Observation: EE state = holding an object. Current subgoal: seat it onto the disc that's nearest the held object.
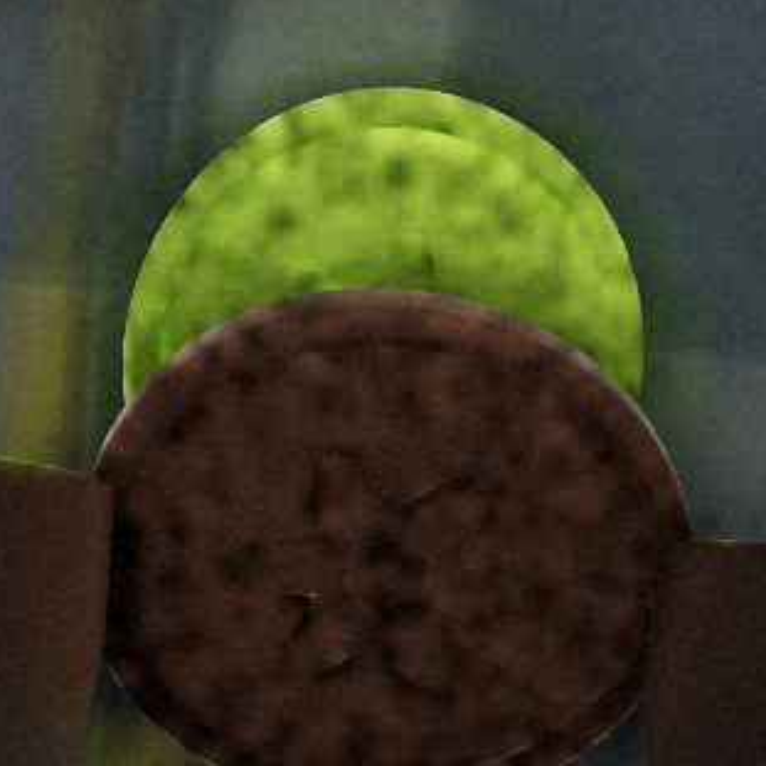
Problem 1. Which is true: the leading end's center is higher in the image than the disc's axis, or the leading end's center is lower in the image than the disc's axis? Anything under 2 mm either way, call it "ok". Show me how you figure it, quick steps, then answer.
Leading end at (385,540), disc at (379,368)
Gap along the axis ≈ 7.7 mm
Pushed straight on, it lands at (385,511)
Its miss has a component of 142.4 px toward the bottom of the picture
Scale that way ≈ 11.43 px/mm
Offset = 142.4 / 11.43 = 12.5 mm
Answer: lower
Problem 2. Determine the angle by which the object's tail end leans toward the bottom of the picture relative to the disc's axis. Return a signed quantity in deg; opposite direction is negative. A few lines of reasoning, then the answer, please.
Leading end at (385,540)
10 mm back along its center line: (388,607)
If it were straight, that would be at (387,584)
The difference has a component of 24.1 px toward the bottom of the picture
At about 12.89 px/mm, that's 24.1 / 12.89 = 1.9 mm
Its tail end leans asin(1.9 / 10) = 11° that way, so its leading end points toward the top of the picture
Answer: +11
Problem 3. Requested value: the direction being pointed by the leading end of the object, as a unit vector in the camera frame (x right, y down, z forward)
[-0.02, -0.34, 0.94]
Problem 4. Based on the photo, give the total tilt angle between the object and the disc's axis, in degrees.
11°
